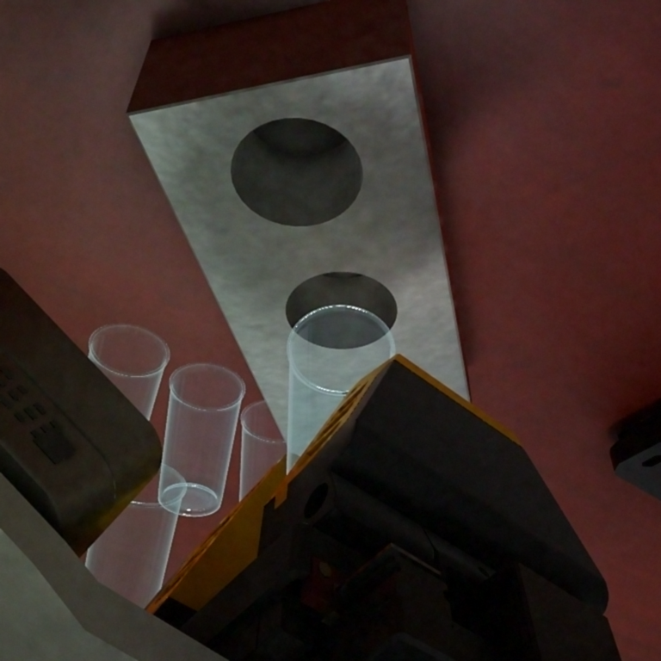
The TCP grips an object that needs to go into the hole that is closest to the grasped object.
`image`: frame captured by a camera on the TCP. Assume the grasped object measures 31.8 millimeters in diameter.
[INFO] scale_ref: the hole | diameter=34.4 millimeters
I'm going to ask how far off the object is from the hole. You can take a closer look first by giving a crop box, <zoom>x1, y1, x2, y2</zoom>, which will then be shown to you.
<zoom>210, 190, 440, 420</zoom>
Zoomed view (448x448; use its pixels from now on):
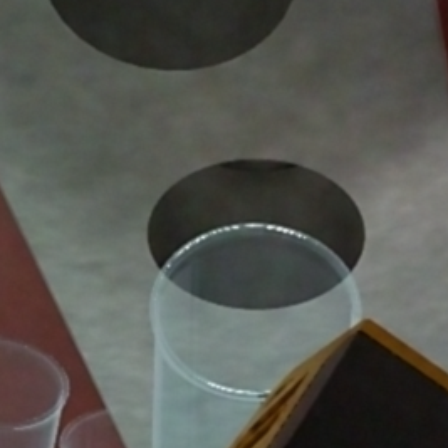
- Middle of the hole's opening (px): (256, 238)
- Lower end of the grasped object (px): (255, 311)
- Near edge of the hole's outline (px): (256, 158)
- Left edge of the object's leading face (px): (150, 309)
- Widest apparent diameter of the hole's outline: 218 px
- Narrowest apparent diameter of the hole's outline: 151 px
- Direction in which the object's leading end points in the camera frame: [0.03, -0.55, 0.84]
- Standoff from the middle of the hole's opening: 15.5 mm
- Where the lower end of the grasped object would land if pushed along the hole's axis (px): (256, 237)
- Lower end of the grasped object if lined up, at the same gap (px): (255, 312)
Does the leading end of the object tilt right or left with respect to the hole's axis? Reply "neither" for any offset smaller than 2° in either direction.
neither
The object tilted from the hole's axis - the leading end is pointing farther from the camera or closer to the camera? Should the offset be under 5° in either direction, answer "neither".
Farther
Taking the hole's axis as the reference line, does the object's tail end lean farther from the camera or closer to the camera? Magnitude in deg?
Closer, 15°
